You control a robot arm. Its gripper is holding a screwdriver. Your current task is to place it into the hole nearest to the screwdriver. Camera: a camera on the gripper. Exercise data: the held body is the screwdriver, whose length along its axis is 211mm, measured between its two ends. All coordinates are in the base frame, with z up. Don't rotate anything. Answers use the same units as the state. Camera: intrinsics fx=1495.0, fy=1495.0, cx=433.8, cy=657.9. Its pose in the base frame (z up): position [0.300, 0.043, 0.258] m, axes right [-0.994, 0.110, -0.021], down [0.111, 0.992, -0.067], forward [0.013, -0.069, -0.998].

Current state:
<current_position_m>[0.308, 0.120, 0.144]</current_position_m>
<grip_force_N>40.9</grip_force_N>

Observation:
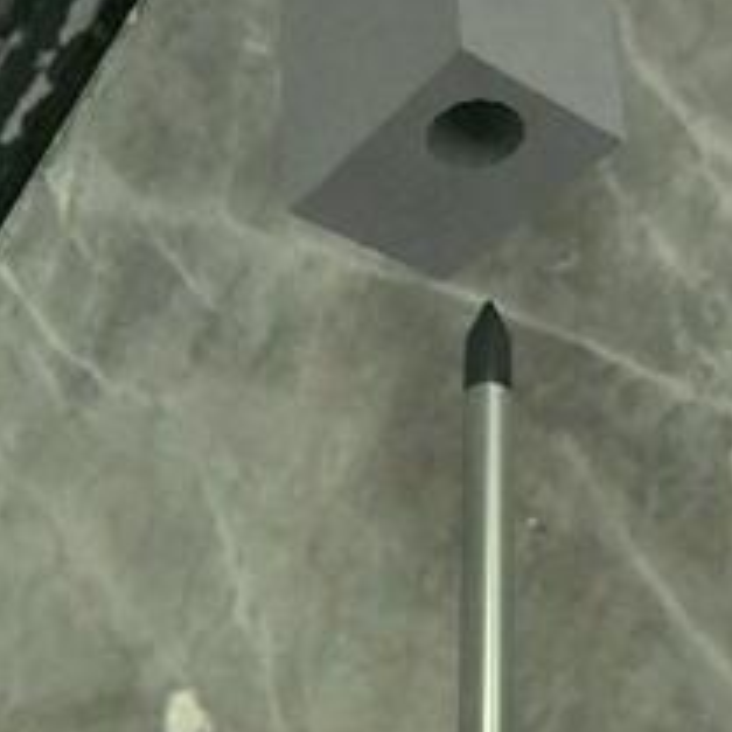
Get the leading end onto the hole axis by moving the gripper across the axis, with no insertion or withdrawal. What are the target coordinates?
[0.308, 0.118, 0.150]
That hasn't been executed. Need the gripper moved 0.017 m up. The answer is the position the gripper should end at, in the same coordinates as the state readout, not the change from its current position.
[0.308, 0.120, 0.161]
